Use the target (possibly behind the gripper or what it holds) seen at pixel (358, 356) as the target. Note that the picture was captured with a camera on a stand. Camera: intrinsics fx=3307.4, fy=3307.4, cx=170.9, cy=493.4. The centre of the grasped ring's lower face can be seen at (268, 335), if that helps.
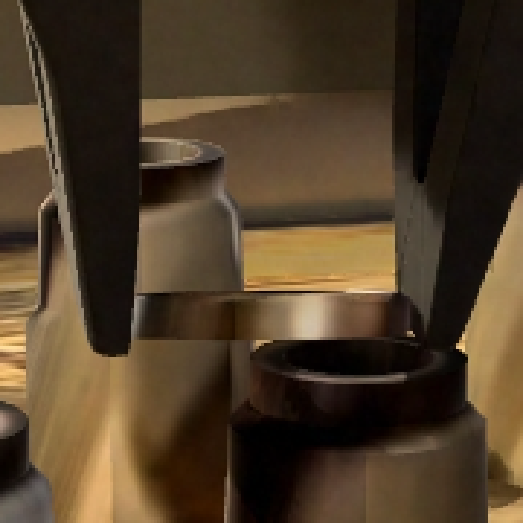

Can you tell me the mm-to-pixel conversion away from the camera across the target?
2.5
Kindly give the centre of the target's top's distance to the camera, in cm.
32.1 cm
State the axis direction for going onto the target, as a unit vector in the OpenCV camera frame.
[0.00, 0.96, 0.28]
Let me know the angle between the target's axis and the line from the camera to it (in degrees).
76
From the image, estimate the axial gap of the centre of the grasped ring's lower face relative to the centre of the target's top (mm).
4
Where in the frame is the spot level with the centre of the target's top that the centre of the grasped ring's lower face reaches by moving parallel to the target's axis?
(268, 377)
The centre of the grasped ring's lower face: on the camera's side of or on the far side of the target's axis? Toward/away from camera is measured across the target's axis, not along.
Camera's side
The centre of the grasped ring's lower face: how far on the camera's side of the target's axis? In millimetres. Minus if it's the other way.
8
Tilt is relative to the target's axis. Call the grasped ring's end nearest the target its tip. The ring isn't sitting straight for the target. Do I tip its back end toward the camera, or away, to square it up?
Toward
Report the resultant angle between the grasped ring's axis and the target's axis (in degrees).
12
